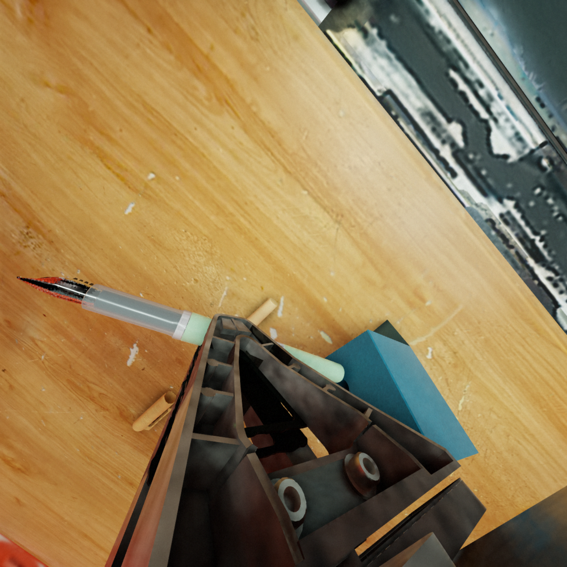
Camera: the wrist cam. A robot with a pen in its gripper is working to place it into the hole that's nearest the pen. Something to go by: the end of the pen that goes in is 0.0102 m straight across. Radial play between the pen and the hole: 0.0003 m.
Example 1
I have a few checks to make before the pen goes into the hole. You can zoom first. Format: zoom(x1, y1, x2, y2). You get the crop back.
zoom(300, 330, 400, 430)
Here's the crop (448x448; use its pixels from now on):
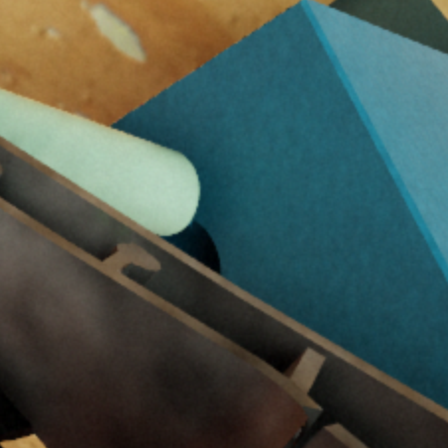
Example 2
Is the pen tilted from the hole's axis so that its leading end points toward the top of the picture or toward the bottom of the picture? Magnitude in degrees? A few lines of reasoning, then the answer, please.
Leading end at [175, 194]
20 mm back along its center line: [33, 150]
If it were straight, that would be at [57, 174]
The difference has a component of 21.8 px toward the top of the picture
At about 9.94 px/mm, that's 21.8 / 9.94 = 2.2 mm
Its back end leans asin(2.2 / 20) = 6° that way, so its leading end points toward the bottom of the picture
Final answer: 6° down
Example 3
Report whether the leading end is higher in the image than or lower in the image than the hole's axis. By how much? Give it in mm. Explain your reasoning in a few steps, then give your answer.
Leading end at [175, 194], hole at [179, 267]
Gap along the axis ≈ 2.1 mm
Pushed straight in, it lands at [186, 196]
Its miss has a component of 70.9 px toward the top of the picture
Scale that way ≈ 9.36 px/mm
Offset = 70.9 / 9.36 = 7.6 mm
Final answer: 7.6 mm higher
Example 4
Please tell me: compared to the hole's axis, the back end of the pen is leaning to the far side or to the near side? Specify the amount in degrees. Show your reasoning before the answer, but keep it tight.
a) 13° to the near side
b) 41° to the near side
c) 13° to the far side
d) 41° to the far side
If it were straight, the pen would be seen about 37° from end-on
It's seen about 50° from end-on
Its back end leans 50 - 37 = 13° to the far side, so its leading end points to the near side
Final answer: c
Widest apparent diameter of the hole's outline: 106 px
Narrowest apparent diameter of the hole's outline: 78 px
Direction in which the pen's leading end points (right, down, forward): [0.86, 0.38, 0.35]
